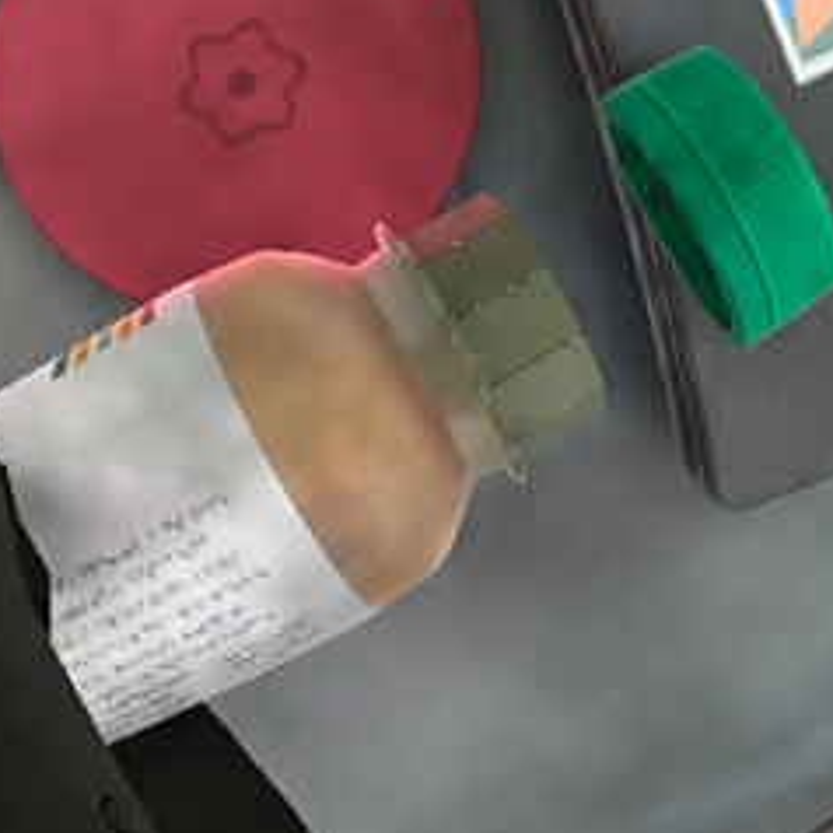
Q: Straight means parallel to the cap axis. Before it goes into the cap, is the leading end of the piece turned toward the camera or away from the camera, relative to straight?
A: away
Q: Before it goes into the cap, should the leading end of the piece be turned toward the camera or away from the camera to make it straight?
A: toward
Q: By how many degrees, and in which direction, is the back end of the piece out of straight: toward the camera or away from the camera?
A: 10°, toward the camera
